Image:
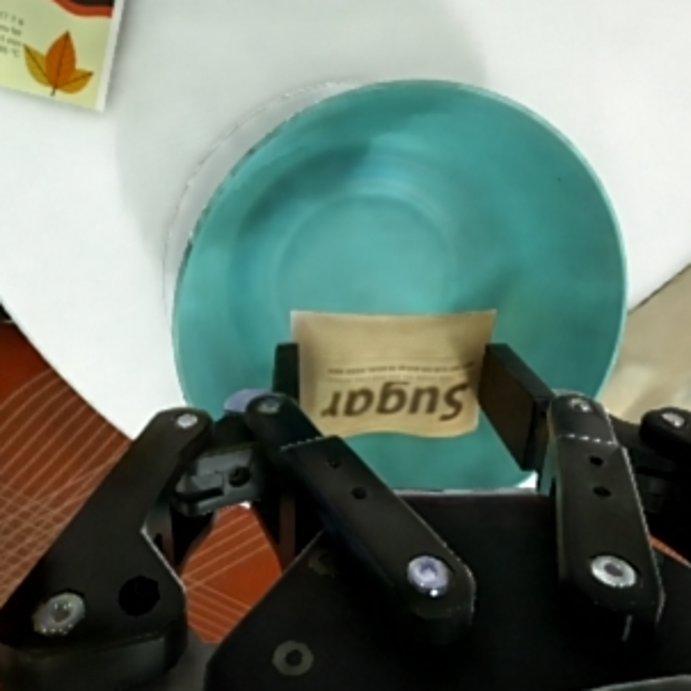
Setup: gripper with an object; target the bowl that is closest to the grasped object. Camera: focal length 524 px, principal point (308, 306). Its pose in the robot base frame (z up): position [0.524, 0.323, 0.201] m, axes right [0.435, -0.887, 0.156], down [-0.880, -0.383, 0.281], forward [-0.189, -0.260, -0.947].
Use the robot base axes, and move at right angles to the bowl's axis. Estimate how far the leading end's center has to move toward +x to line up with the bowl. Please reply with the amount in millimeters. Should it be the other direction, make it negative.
14.7
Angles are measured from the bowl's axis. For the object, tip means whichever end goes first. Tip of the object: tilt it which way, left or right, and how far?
7° to the left
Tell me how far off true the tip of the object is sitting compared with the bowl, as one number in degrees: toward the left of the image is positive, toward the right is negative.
-7°
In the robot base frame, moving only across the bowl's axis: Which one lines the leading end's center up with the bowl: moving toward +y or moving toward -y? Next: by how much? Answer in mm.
-y, 10.9 mm
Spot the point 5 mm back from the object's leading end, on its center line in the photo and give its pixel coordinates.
(390, 388)
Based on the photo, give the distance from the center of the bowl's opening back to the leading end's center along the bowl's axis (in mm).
20.5 mm
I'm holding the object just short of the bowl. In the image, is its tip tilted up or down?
Up
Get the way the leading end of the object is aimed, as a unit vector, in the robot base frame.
[0.12, -0.08, -0.99]
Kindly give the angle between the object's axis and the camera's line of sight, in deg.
30°
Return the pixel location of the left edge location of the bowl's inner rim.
(177, 346)
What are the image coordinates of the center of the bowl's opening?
(415, 333)
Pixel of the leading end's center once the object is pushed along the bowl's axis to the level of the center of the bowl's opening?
(370, 357)
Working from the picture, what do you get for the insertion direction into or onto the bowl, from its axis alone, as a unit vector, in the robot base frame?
[0.00, 0.00, -1.00]
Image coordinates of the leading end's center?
(387, 381)
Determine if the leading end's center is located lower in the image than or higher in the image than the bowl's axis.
Lower
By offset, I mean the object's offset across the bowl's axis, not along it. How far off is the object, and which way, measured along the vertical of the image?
8.4 mm toward the bottom
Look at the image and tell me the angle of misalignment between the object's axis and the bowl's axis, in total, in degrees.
8°
